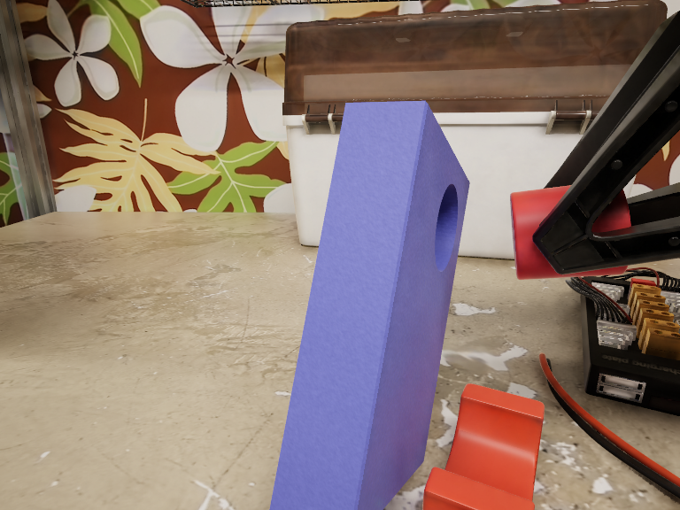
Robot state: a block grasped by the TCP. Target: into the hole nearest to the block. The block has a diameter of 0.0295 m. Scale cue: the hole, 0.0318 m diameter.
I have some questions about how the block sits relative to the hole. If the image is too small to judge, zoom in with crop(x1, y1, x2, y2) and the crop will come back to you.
crop(360, 60, 640, 340)
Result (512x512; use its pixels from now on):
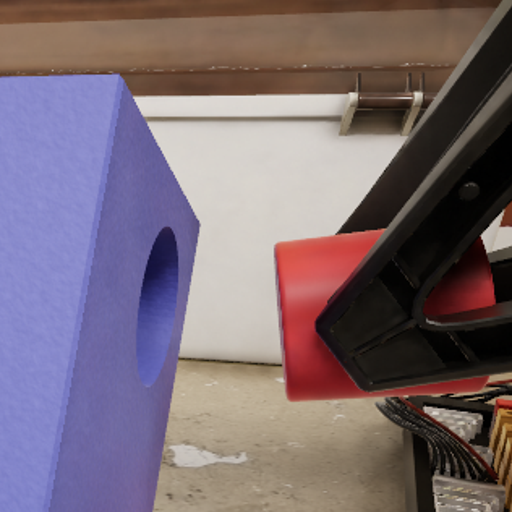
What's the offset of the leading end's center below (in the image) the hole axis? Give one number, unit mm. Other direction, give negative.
0.3
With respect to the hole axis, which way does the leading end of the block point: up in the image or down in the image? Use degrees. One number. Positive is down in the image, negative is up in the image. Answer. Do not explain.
12
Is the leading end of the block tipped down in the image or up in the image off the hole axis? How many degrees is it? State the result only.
down, 12 degrees
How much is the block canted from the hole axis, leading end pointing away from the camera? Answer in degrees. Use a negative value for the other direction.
-6
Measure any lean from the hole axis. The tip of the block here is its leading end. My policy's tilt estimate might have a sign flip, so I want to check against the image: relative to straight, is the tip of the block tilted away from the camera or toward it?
The tip is tilted toward the camera.
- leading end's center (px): (280, 322)
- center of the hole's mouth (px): (158, 307)
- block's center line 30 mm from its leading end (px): (469, 306)
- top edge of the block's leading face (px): (273, 242)
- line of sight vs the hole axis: 77 degrees
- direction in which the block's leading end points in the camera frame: [-0.93, 0.08, 0.36]
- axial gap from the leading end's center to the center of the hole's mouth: 22.5 mm
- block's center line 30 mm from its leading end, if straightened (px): (471, 343)
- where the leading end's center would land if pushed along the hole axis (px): (158, 309)
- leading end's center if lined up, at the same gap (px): (280, 320)
